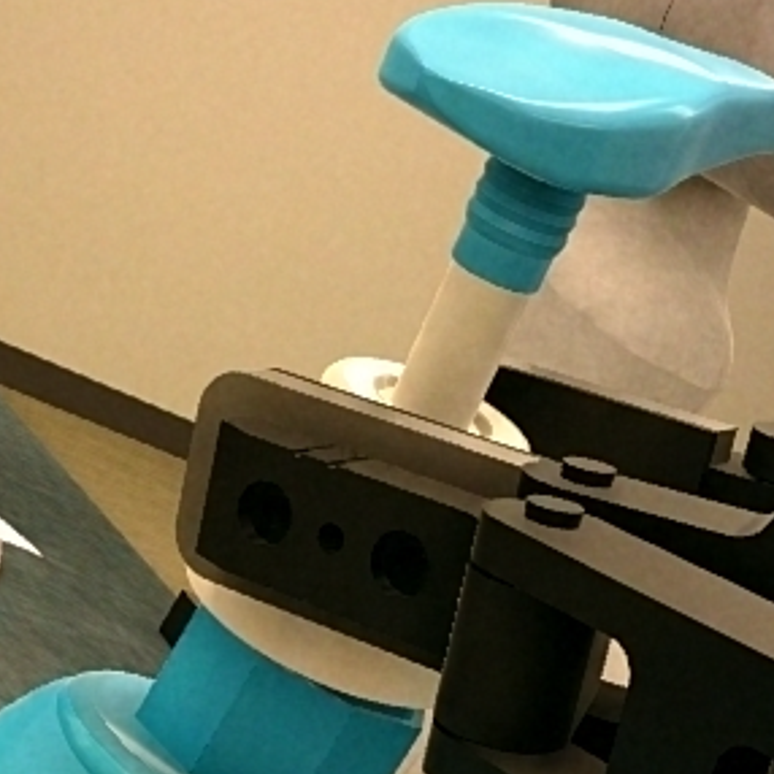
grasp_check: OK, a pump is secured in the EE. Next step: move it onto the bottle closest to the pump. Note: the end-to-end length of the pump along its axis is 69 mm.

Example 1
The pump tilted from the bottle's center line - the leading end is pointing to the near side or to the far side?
far side
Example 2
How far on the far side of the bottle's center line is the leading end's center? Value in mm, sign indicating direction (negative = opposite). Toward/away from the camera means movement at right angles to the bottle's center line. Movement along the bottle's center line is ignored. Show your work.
Leading end at (334, 619), bottle at (317, 652)
Gap along the axis ≈ 4.3 mm
Pushed straight on, it lands at (314, 651)
Its miss has a component of 0.5 px to the near side
Scale that way ≈ 2.11 px/mm
Offset = 0.5 / 2.11 = 0.2 mm
=> -0.2
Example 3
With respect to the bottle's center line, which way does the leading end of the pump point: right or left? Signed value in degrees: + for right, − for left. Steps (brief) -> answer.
Leading end at (334, 619)
50 mm back along its center line: (522, 211)
If it were straight, that would be at (573, 225)
The difference has a component of 50.2 px left
At about 9.58 px/mm, that's 50.2 / 9.58 = 5.2 mm
Its upper end leans asin(5.2 / 50) = 6° that way, so its leading end points right
=> +6
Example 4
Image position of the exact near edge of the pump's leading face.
(303, 676)
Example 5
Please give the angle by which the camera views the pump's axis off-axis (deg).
67
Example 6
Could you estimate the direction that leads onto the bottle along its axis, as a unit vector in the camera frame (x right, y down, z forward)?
[-0.49, 0.83, 0.27]
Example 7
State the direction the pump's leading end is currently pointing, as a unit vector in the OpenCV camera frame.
[-0.35, 0.83, 0.42]
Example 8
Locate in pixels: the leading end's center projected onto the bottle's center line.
(336, 620)
